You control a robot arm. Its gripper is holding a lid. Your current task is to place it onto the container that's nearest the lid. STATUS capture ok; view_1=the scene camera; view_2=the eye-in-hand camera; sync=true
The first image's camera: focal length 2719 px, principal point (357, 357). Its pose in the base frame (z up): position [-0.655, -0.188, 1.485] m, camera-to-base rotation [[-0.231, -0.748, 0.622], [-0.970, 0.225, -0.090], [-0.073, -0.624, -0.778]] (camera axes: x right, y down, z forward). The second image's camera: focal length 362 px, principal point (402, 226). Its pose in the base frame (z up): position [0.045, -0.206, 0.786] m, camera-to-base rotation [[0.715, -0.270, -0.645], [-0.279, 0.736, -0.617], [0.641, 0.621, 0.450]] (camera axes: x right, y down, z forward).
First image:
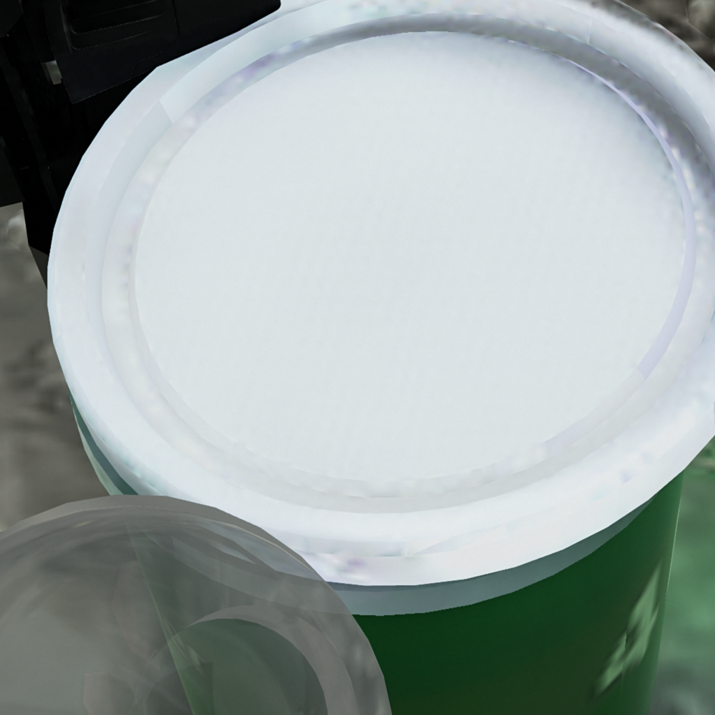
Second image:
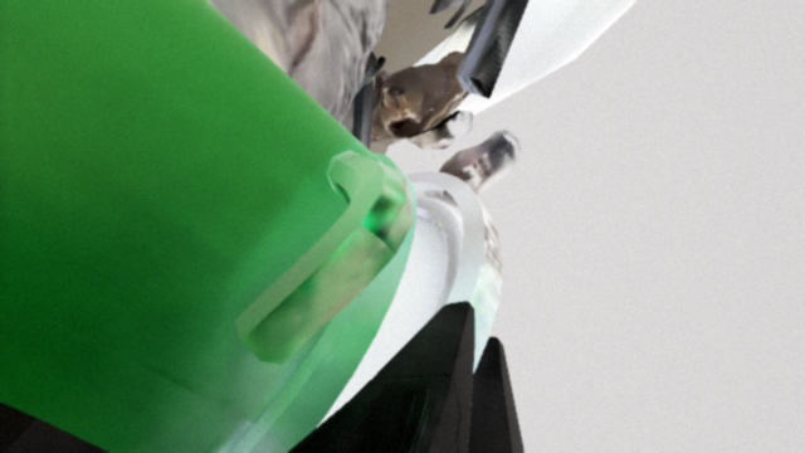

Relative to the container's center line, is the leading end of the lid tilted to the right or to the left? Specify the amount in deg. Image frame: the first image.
4° right

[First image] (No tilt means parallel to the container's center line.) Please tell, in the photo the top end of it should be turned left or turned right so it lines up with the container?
right

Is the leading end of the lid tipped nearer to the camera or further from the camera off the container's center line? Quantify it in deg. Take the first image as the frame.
4° further

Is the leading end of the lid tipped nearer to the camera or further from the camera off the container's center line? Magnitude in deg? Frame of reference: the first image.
4° further

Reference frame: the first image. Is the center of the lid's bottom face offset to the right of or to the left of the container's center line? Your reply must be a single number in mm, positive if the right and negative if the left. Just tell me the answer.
9

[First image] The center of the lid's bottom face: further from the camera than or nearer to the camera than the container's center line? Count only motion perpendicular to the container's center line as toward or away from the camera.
further
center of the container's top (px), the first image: (386, 321)
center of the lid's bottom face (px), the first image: (412, 269)
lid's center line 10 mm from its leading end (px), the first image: (408, 249)
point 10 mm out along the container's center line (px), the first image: (384, 299)
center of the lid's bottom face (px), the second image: (305, 302)
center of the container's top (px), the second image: (270, 306)
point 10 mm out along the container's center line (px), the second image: (285, 315)
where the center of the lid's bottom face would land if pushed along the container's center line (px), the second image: (285, 287)
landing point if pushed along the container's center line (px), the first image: (415, 300)

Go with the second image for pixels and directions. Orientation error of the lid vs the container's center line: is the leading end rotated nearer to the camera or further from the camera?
nearer

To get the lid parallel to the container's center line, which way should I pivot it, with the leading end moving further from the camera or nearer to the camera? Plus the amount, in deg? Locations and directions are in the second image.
2° further

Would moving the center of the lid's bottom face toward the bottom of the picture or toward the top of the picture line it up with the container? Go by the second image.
down

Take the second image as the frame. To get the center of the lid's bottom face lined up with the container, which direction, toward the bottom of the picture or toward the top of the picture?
down
